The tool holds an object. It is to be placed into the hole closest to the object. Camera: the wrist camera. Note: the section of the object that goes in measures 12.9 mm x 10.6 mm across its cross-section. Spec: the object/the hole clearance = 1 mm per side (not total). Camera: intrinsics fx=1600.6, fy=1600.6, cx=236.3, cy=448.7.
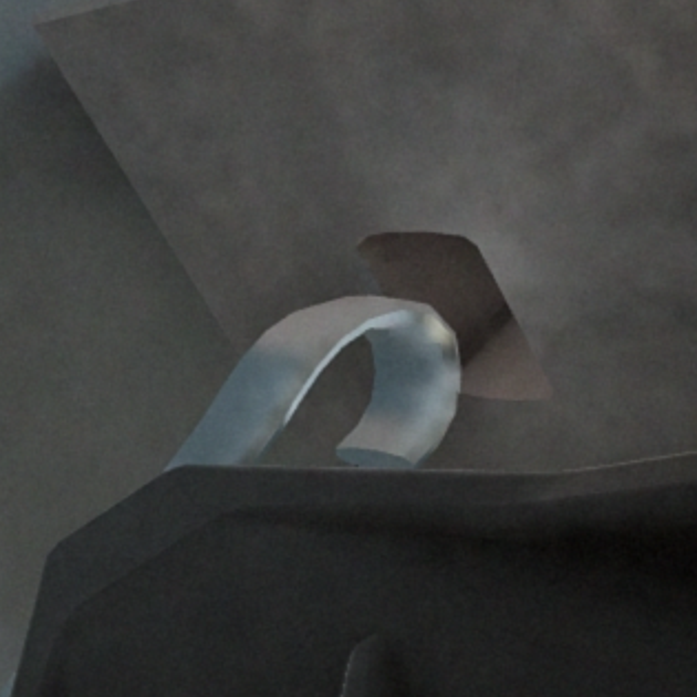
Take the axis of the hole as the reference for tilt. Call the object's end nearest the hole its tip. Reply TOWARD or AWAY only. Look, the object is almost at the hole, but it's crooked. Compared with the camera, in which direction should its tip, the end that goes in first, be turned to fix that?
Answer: AWAY

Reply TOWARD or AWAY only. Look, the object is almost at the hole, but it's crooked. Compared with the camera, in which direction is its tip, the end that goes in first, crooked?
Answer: TOWARD

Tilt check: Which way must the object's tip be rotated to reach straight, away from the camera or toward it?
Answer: The tip must be rotated 8° away from the camera.

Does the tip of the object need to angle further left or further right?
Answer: Further right

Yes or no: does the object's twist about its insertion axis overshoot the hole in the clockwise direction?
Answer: No

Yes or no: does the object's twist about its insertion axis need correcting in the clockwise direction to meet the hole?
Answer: Yes

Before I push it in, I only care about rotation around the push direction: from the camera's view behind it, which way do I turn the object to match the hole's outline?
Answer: Clockwise

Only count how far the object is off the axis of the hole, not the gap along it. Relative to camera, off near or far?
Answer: Far

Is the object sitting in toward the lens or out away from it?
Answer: out

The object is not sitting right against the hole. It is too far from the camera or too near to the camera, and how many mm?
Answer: Too far from the camera, by 3.0 mm.

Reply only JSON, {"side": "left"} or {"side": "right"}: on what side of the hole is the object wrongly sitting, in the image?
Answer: {"side": "left"}
